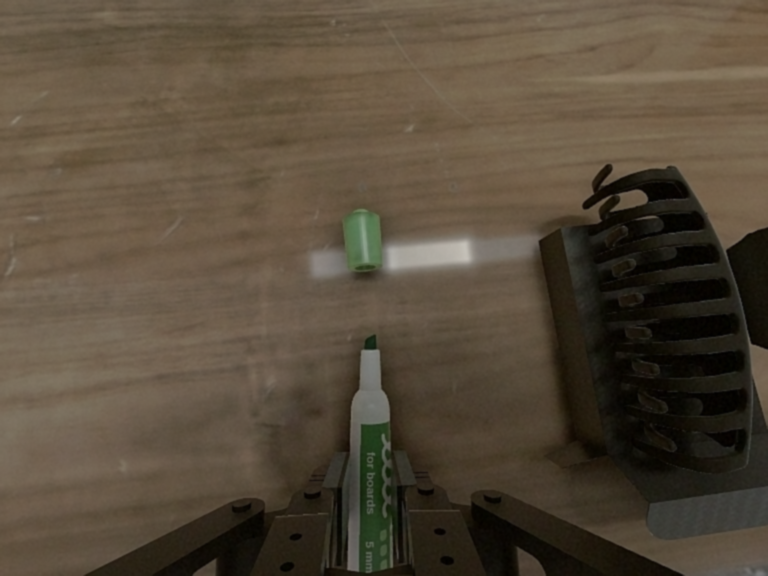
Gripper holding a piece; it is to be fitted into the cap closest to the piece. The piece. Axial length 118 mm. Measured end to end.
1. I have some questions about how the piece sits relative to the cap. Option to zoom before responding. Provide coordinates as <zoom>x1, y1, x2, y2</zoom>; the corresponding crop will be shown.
<zoom>230, 240, 430, 440</zoom>
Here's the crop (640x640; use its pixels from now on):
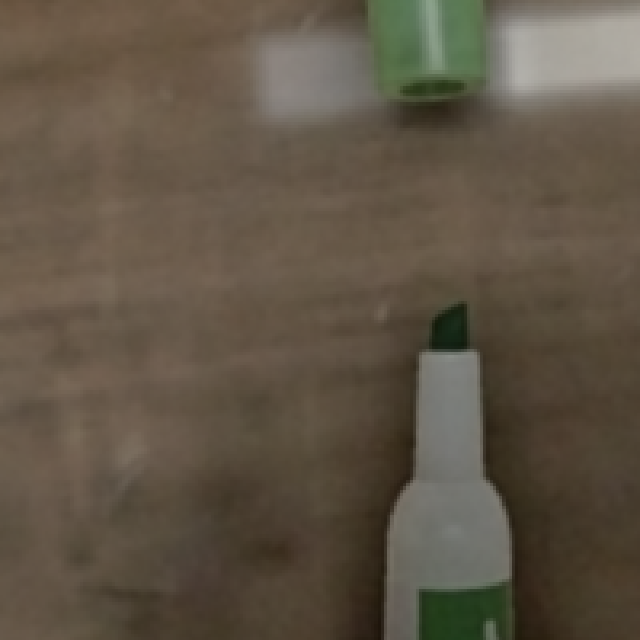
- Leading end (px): (455, 301)
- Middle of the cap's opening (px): (433, 88)
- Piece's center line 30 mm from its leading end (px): (455, 534)
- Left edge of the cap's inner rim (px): (398, 91)
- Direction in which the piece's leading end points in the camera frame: [-0.01, -0.99, 0.16]
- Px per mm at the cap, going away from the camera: 1.6
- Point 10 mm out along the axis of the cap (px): (439, 159)
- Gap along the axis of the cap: 29.7 mm
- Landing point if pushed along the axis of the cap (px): (436, 88)
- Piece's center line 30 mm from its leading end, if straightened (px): (475, 532)

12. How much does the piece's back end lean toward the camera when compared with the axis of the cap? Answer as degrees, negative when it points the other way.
0

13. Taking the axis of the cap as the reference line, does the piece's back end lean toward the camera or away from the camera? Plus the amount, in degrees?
0 degrees
